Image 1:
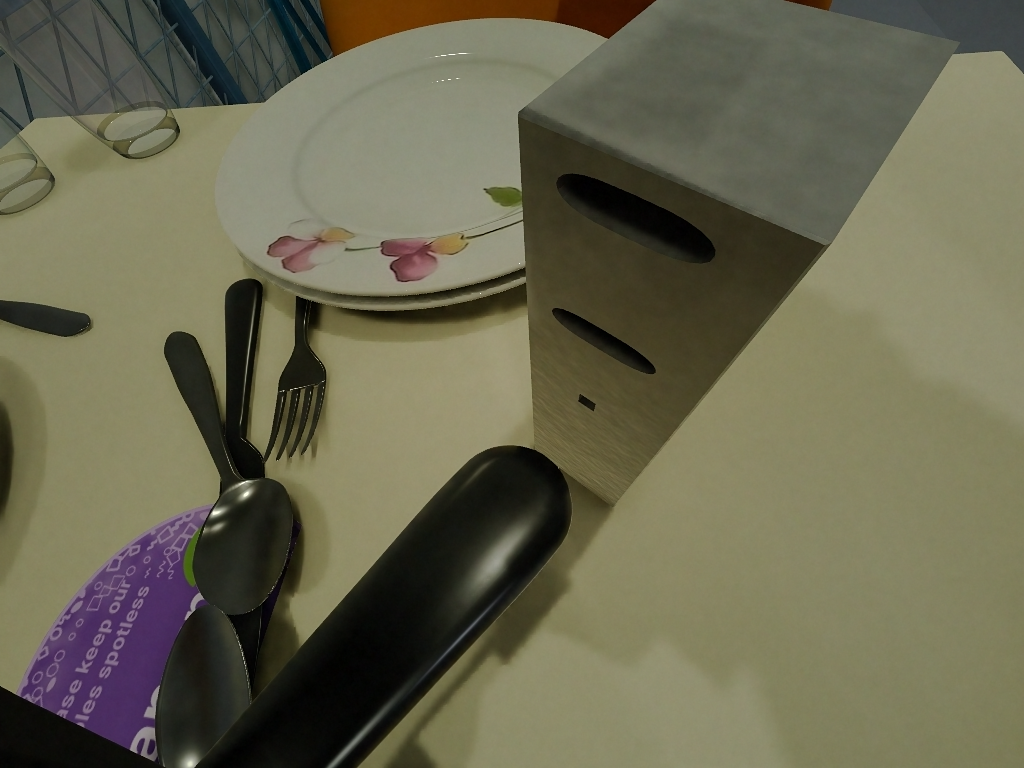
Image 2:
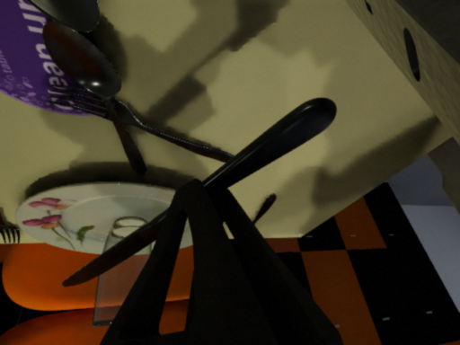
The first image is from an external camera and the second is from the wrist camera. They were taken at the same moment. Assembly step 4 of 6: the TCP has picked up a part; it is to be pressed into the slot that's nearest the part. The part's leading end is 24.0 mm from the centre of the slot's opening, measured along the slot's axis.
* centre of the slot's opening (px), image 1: (601, 340)
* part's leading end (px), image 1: (548, 458)
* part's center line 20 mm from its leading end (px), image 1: (471, 547)
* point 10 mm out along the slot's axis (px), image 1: (571, 376)
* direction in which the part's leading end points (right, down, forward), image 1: [0.65, -0.64, 0.41]
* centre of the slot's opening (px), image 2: (412, 57)
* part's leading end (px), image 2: (335, 103)
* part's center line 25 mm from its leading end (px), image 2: (279, 141)
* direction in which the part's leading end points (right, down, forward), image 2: [0.74, -0.52, -0.43]
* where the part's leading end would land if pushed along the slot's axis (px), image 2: (407, 60)
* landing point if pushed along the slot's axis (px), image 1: (621, 365)
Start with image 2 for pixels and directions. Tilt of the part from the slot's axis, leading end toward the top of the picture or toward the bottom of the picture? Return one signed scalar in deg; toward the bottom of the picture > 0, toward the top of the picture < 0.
-5
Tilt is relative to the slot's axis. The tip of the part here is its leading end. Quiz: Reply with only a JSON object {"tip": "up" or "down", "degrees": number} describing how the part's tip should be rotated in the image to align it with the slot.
{"tip": "down", "degrees": 5}
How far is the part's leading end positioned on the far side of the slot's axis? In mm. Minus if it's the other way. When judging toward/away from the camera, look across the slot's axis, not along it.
+6.7
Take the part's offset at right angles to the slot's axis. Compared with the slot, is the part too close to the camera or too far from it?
Too far
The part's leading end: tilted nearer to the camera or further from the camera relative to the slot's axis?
further
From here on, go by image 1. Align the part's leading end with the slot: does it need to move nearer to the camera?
yes
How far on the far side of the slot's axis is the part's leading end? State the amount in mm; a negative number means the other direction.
+2.9
